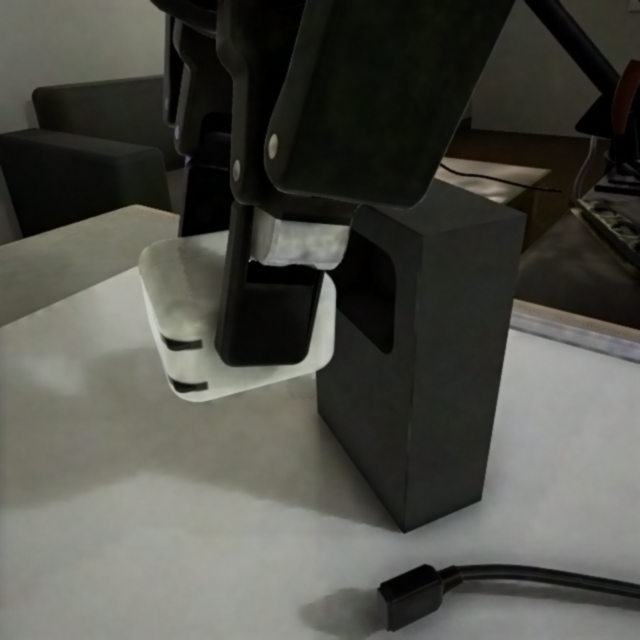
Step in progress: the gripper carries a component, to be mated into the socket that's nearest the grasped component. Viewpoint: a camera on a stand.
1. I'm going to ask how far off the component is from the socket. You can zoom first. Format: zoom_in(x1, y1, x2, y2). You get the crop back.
zoom_in(40, 110, 430, 500)
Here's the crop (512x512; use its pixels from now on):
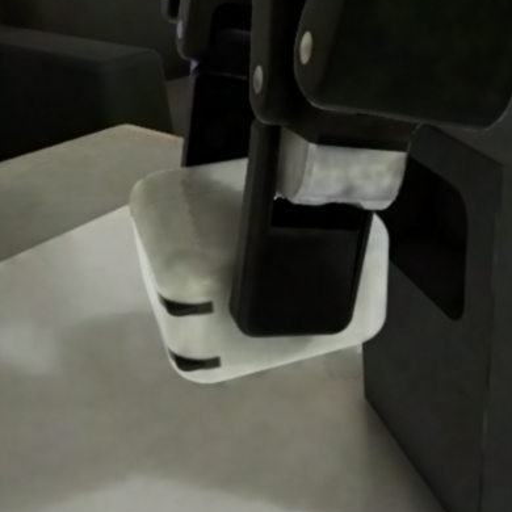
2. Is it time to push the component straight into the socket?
Not yet. Turn the component 4.9° counterclockwise, as seen from its back end. Then slide it straight in.
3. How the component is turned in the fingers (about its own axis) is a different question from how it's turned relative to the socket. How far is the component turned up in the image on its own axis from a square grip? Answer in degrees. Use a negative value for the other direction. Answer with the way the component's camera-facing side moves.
-7.1
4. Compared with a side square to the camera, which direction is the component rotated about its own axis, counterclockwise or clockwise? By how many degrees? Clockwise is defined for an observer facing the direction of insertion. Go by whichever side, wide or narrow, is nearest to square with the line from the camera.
32.7° clockwise
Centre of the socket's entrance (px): (411, 222)
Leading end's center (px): (355, 235)
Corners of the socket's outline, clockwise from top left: (366, 127), (468, 195), (463, 331), (370, 241)
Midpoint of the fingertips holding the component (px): (254, 281)
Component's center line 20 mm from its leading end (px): (269, 253)
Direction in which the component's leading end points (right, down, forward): [0.91, -0.21, 0.34]
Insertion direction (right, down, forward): [0.91, -0.23, 0.34]
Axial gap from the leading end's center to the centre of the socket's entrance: 13.8 mm
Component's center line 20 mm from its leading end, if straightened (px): (269, 254)
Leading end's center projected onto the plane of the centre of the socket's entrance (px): (411, 222)
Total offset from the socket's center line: 0.2 mm
